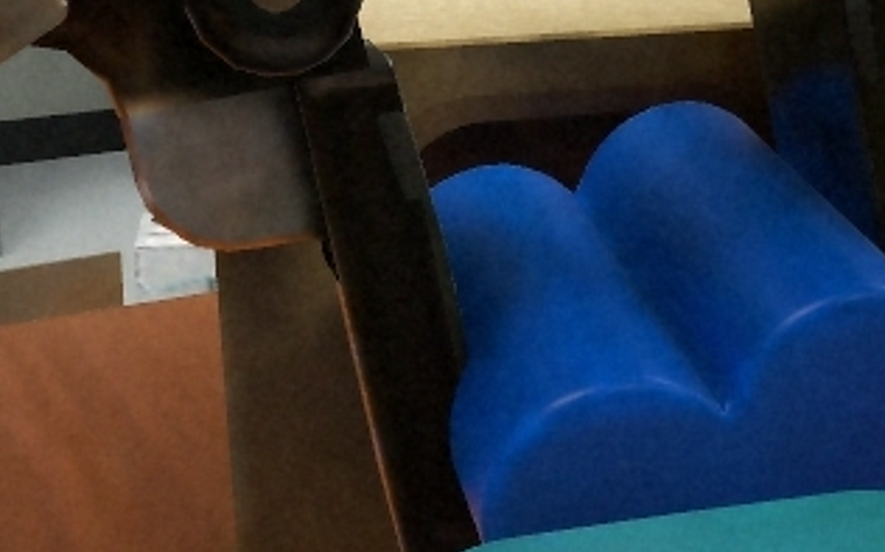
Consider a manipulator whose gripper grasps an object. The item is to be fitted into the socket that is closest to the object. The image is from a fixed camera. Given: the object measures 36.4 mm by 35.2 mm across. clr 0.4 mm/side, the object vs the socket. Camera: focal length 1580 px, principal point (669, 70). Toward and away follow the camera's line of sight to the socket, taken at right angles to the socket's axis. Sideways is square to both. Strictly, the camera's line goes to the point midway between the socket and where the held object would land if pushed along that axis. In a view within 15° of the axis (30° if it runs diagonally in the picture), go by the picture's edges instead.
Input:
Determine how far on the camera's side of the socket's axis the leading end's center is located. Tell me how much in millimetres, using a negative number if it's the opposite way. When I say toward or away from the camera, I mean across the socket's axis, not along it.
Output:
+1.4
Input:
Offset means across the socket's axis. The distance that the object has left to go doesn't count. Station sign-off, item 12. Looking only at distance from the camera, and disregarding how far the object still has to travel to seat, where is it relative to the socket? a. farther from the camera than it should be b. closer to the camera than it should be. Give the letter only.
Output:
b
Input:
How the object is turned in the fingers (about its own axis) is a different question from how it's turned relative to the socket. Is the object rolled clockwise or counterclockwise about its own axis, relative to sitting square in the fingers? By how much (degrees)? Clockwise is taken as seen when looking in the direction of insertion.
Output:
Counterclockwise, 5 deg
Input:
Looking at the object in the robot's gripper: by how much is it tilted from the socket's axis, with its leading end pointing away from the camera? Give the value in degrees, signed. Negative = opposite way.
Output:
-10
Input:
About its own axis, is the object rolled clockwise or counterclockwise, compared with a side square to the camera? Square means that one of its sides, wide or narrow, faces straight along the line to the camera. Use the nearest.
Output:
Clockwise
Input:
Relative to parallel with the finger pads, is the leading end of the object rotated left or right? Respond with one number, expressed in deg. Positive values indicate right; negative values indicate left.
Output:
0
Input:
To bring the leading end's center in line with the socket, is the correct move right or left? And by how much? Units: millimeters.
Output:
Left, 1.0 mm
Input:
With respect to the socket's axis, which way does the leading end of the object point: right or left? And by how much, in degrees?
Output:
0 deg
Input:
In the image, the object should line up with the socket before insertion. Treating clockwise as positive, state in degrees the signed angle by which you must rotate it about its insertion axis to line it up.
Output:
+14°
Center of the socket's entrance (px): (583, 294)
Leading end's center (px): (601, 303)
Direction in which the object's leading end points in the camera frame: [-0.32, -0.31, 0.90]
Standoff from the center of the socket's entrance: 8.0 mm
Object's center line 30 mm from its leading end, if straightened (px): (680, 430)
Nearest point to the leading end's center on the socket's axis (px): (599, 321)
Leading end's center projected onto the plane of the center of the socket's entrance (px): (585, 277)
